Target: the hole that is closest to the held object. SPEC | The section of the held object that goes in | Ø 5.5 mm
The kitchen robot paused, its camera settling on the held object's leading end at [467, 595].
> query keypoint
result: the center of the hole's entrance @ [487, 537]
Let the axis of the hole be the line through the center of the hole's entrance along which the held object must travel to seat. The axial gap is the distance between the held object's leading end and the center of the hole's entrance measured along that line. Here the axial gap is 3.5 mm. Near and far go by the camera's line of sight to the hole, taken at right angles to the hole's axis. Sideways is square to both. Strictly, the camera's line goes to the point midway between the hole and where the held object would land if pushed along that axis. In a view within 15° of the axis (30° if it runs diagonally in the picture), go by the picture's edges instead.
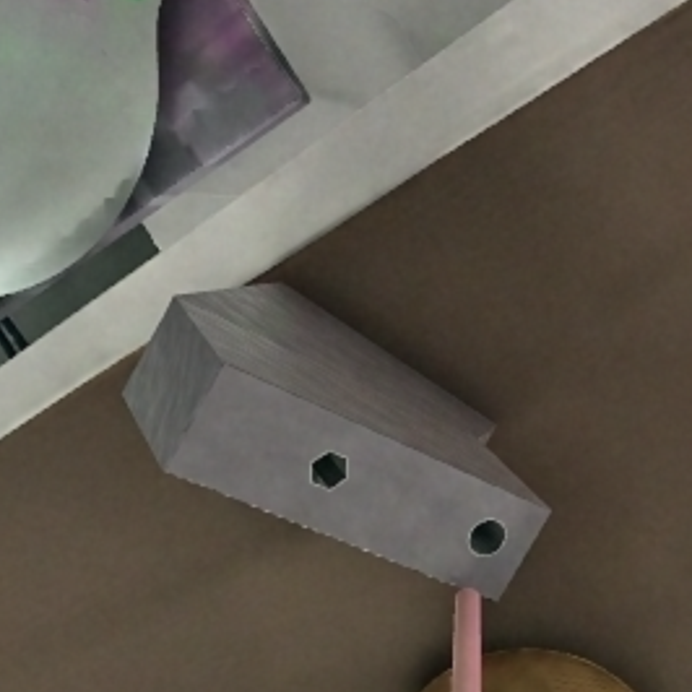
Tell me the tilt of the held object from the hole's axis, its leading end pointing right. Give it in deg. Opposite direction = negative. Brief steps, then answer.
Leading end at [467, 595]
30 mm back along its center line: [466, 670]
If it were straight, that would be at [522, 662]
The difference has a component of 48.2 px left
At about 5.03 px/mm, that's 48.2 / 5.03 = 9.6 mm
Its tail end leans asin(9.6 / 30) = 19° that way, so its leading end points right
Answer: 19
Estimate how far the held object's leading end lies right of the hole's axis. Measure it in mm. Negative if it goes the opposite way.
-11.3
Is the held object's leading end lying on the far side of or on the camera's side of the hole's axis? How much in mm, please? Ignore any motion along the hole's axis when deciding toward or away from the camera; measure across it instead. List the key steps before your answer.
Leading end at [467, 595], hole at [487, 537]
Gap along the axis ≈ 3.5 mm
Pushed straight in, it lands at [461, 587]
Its miss has a component of 21.3 px away from the camera
Scale that way ≈ 3.77 px/mm
Offset = 21.3 / 3.77 = 5.6 mm
Answer: 5.6 mm to the far side
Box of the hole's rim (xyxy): [469, 520, 505, 555]
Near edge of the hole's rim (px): [477, 525]
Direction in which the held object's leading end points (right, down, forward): [-0.06, -0.46, 0.89]
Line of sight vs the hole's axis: 34 degrees
